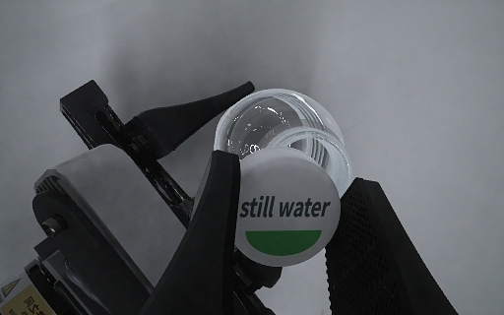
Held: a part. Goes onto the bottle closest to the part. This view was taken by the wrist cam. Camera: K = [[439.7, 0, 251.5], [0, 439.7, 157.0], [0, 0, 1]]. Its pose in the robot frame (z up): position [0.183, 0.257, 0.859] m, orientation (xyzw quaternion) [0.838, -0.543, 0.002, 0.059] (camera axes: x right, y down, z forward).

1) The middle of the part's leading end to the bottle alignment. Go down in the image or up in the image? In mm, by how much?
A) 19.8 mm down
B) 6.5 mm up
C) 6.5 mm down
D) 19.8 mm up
B
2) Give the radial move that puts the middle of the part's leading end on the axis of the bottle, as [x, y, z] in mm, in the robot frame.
[10.3, -7.1, 0.0]
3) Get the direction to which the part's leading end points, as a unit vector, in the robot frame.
[0.11, 0.14, -0.98]
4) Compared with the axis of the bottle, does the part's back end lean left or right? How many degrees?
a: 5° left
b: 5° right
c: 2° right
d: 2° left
b
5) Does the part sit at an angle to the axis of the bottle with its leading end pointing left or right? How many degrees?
5° left
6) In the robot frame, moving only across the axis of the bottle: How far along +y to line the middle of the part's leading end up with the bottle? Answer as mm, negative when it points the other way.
-7.1
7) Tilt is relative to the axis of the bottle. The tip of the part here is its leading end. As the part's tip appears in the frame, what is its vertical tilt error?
Tip tilted up
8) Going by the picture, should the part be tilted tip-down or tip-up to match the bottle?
tip-down
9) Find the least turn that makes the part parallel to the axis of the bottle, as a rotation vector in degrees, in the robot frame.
[-8, 6, 0]
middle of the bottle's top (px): (310, 174)
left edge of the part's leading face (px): (221, 201)
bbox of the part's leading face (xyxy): [221, 146, 328, 249]
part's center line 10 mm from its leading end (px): (283, 212)
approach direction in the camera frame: [-0.07, -0.10, 0.99]
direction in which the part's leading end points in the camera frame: [-0.15, -0.25, 0.96]
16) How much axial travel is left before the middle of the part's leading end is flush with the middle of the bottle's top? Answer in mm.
Can't tell exactly from nearly end-on: about 2 to 16 mm. A look from the side would settle it.
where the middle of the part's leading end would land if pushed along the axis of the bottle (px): (274, 197)
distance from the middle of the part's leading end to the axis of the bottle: 12.5 mm
